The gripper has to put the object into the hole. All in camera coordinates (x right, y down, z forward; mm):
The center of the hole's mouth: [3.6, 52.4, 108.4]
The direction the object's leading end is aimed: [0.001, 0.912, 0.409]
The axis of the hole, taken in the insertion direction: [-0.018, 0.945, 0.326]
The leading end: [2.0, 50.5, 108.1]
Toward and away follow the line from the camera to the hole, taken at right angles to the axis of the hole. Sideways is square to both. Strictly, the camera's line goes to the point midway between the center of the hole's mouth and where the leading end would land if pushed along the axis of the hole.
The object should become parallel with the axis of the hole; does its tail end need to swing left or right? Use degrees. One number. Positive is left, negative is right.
-1
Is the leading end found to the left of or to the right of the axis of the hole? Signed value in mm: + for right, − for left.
-2
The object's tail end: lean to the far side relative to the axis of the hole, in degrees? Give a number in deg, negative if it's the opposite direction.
-5
